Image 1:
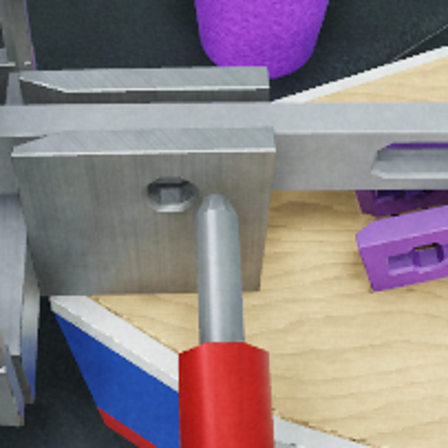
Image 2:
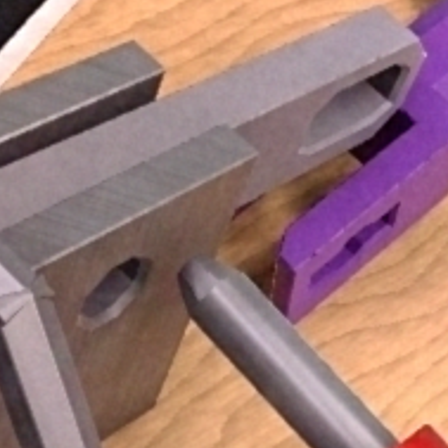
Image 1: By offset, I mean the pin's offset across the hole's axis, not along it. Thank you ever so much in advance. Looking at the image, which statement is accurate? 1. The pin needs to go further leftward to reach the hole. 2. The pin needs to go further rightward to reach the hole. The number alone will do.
1
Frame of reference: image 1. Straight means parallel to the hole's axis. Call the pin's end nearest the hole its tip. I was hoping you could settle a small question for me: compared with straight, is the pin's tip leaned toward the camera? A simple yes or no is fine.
Yes
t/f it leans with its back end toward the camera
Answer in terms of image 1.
false
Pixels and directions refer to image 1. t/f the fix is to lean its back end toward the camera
true
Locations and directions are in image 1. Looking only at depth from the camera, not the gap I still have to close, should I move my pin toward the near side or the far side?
Toward the far side.
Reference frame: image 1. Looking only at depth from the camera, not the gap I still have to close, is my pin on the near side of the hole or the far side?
It's on the near side.
